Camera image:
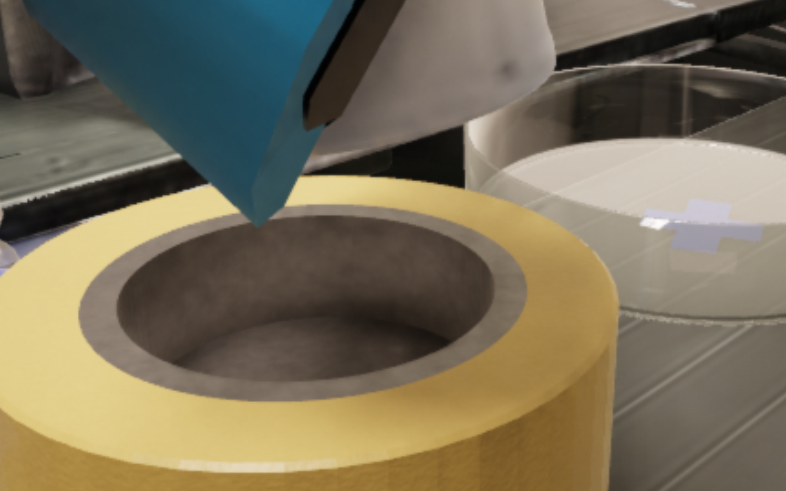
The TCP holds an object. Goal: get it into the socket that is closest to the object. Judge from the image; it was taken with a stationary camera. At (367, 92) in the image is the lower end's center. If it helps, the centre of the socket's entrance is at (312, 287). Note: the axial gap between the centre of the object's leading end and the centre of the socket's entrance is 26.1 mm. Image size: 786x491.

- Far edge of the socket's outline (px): (313, 215)
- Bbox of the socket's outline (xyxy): [117, 215, 494, 381]
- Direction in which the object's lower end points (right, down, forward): [0.13, 0.91, 0.40]
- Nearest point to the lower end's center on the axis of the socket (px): (301, 74)
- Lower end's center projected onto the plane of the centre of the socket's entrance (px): (374, 310)
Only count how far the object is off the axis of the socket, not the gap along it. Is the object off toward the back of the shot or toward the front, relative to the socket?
Toward the front
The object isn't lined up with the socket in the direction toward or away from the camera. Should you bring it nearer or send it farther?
Farther
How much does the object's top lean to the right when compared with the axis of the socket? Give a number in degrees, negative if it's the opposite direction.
-10.5
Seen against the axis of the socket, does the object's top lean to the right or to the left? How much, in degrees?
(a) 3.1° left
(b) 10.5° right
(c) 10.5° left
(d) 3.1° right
c
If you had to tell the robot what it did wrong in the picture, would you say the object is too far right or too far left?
I'd say it's too far right.
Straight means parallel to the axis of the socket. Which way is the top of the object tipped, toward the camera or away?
away
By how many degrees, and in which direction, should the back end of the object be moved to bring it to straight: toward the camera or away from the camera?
3.2°, toward the camera
